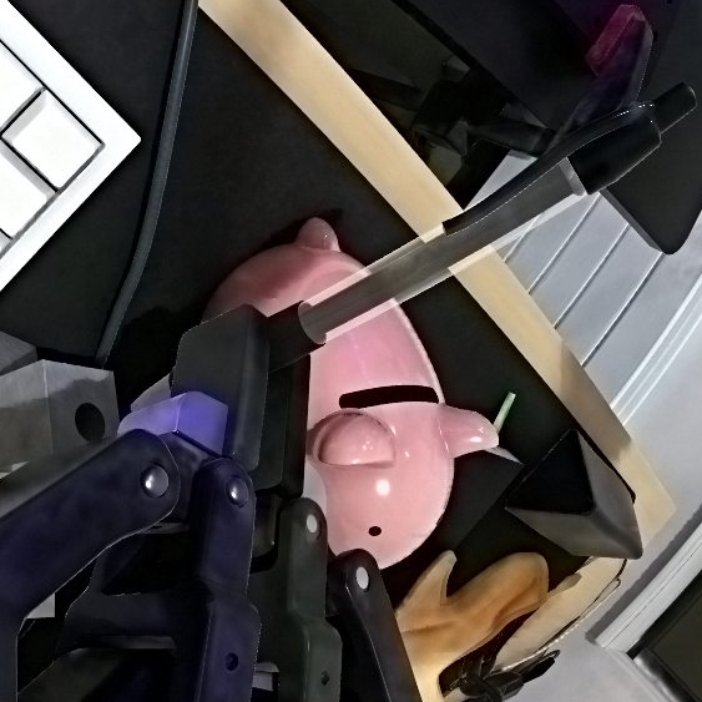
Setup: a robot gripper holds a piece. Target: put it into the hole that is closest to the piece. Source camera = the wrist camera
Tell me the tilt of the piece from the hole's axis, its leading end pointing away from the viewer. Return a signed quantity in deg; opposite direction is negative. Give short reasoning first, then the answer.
Leading end at (135, 409)
50 mm back along its center line: (294, 333)
If it were straight, that would be at (305, 351)
The difference has a component of 2.8 px toward the viewer
At about 2.06 px/mm, that's 2.8 / 2.06 = 1.4 mm
Its rear end leans asin(1.4 / 50) = 2° that way, so its leading end points away from the viewer
Answer: +2
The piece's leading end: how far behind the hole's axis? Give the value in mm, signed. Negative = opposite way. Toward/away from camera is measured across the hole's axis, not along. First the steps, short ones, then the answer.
Leading end at (135, 409), hole at (90, 422)
Gap along the axis ≈ 14.6 mm
Pushed straight in, it lands at (96, 421)
Its miss has a component of 6.2 px away from the viewer
Scale that way ≈ 2.63 px/mm
Offset = 6.2 / 2.63 = 2.4 mm
Answer: +2.4
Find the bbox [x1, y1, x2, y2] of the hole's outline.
[74, 402, 105, 442]
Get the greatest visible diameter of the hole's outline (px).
41
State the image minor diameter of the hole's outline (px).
29
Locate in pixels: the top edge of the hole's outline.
(84, 402)
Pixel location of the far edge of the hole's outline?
(104, 418)
